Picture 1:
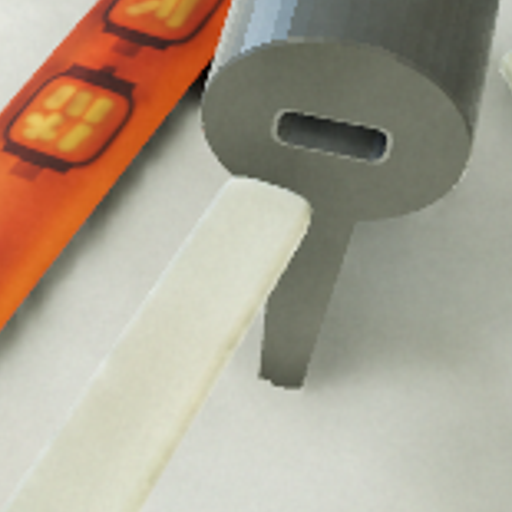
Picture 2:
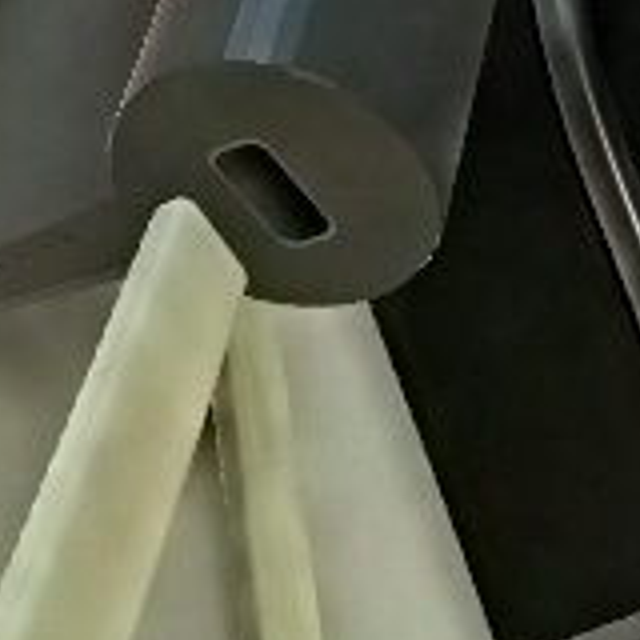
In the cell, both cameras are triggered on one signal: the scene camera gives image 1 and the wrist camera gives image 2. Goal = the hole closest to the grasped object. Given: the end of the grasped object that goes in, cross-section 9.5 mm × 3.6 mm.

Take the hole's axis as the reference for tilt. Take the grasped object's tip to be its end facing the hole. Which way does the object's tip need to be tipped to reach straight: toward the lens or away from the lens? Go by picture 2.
Toward the lens, by 15°.
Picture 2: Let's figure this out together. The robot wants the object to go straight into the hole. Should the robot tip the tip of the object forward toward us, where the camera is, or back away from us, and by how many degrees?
Forward toward us, 15 degrees.
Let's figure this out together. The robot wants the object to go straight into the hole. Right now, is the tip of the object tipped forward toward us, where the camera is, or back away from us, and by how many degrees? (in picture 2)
Back away from us, 15 degrees.
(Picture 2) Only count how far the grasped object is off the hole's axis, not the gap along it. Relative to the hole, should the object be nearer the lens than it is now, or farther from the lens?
Farther
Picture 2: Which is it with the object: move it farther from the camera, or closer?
Move it farther from the camera, 1.8 mm.
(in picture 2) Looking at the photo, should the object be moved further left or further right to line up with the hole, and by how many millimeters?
Further right, 4.0 mm
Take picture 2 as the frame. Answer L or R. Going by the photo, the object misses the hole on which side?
L
